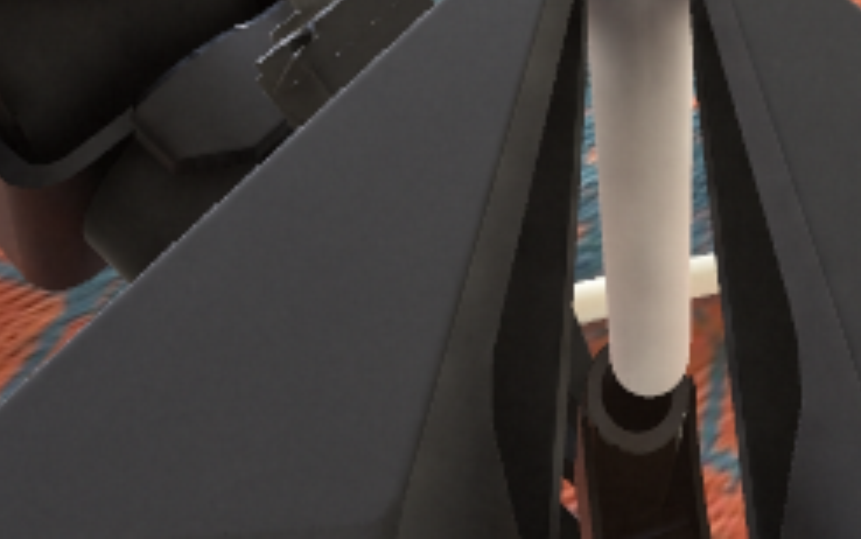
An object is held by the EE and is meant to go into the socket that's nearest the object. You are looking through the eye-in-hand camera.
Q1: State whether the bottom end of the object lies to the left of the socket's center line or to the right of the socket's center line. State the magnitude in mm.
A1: 1.1 mm right
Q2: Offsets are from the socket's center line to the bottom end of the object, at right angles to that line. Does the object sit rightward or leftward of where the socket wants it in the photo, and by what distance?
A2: Rightward, 1.1 mm
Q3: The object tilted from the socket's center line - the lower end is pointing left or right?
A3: right
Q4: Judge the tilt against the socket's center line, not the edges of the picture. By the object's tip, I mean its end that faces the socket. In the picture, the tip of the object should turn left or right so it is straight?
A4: left
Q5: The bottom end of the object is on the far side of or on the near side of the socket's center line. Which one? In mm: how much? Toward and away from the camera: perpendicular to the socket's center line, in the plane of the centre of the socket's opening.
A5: 4.1 mm to the near side
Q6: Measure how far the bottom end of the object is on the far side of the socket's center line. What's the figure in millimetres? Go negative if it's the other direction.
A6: -4.1
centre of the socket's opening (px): (637, 389)
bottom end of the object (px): (650, 350)
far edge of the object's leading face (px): (657, 309)
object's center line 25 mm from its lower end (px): (647, 265)
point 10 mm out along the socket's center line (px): (642, 361)
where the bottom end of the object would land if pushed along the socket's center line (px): (638, 416)
